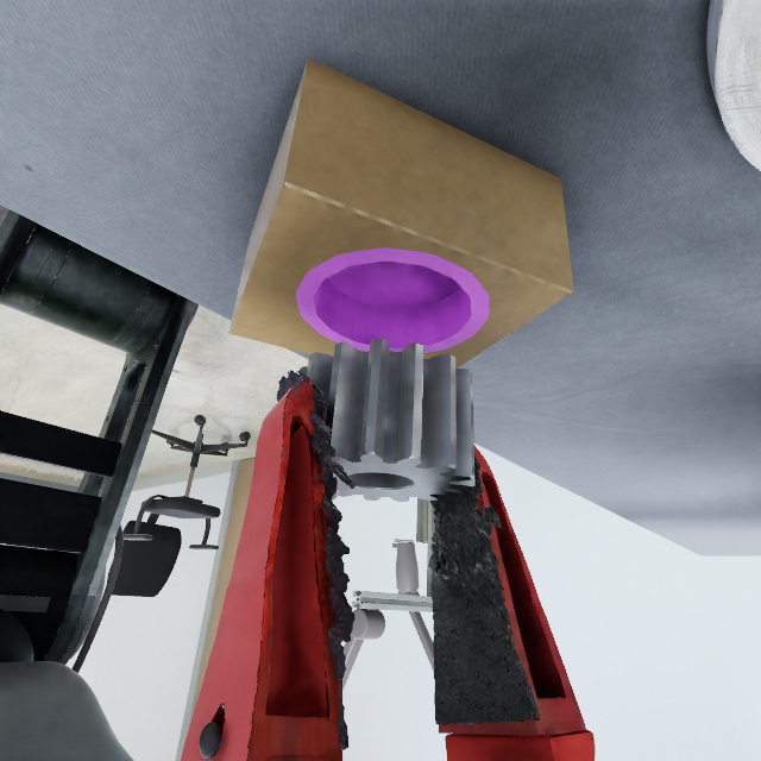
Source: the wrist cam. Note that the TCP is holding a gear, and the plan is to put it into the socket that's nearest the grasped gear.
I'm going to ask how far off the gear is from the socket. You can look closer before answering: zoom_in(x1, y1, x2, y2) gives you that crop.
zoom_in(160, 110, 600, 550)
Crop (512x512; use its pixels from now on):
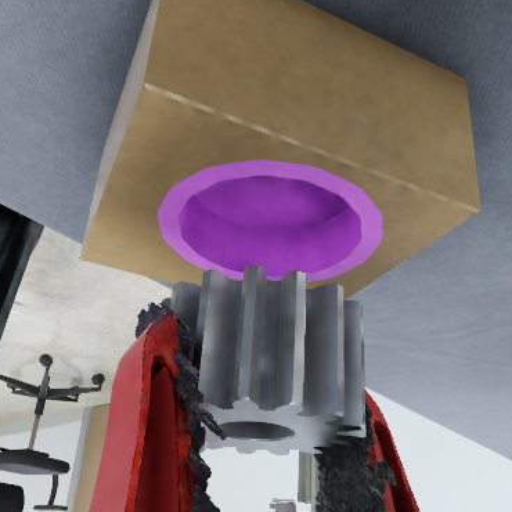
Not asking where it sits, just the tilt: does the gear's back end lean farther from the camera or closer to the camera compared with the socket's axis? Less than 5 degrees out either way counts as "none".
none
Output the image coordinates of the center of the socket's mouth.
(269, 233)
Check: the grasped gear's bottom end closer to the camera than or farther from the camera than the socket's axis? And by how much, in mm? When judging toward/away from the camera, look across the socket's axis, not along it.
7.1 mm closer
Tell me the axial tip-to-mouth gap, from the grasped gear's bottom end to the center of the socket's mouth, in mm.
24.9
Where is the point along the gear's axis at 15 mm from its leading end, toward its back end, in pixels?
(258, 382)
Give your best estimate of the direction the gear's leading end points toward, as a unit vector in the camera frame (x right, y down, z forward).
[0.06, -0.90, 0.43]
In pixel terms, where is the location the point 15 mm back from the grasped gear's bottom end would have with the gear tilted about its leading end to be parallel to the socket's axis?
(258, 383)
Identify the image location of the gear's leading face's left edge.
(162, 309)
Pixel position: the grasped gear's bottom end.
(262, 315)
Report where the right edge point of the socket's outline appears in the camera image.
(361, 239)
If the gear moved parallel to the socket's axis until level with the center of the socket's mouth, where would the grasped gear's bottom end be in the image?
(269, 216)
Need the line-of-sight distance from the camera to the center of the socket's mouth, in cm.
13.9 cm
